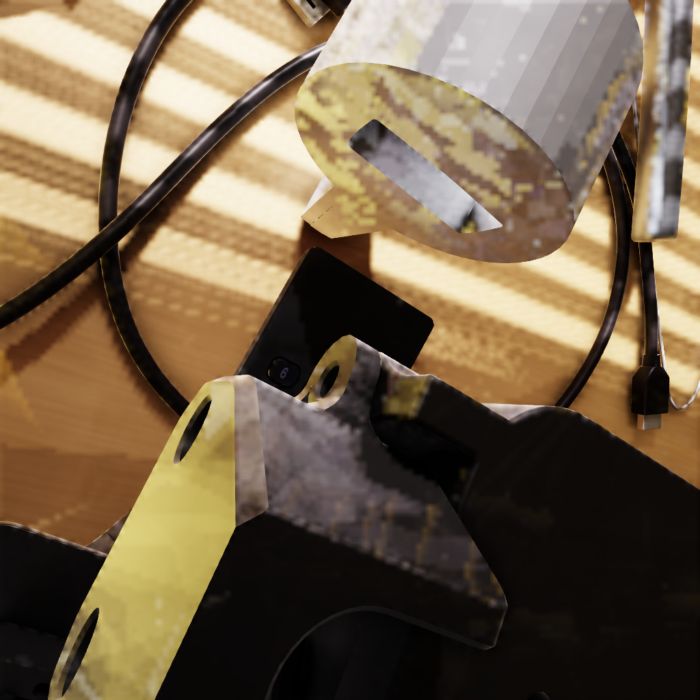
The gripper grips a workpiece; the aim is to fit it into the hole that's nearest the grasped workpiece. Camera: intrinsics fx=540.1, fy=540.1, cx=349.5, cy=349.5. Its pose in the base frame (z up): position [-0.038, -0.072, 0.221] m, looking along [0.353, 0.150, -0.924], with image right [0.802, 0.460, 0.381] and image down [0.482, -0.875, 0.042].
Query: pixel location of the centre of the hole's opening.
x=424, y=183
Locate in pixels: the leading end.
x=369, y=284
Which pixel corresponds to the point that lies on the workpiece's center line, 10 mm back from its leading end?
x=353, y=313
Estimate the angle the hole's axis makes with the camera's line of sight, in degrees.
62.7°
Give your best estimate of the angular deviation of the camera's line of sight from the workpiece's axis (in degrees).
79.1°
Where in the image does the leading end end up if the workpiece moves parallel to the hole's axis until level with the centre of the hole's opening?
x=410, y=206
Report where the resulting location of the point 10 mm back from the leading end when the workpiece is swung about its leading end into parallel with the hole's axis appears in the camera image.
x=354, y=313
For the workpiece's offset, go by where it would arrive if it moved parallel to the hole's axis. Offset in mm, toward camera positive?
-17.2 mm
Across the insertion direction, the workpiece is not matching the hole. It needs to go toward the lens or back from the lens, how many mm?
Toward the lens, 17.2 mm.
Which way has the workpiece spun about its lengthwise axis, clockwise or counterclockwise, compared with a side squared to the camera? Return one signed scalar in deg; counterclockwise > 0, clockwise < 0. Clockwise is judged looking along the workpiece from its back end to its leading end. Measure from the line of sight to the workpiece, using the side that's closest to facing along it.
-15.4
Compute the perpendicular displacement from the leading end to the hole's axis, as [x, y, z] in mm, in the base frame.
[-5.4, 0.0, 16.4]
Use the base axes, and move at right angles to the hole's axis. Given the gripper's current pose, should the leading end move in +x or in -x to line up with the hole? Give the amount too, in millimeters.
-x, 5.4 mm
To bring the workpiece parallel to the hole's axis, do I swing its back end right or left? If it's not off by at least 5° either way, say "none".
none
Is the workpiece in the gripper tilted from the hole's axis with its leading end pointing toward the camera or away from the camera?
Toward
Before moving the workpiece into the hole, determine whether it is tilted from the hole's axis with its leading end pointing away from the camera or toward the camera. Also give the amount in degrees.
Toward, 4.8°
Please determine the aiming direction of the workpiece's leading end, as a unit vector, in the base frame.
[-0.01, 1.00, 0.09]
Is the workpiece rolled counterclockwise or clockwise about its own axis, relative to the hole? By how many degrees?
Counterclockwise, 5.8°
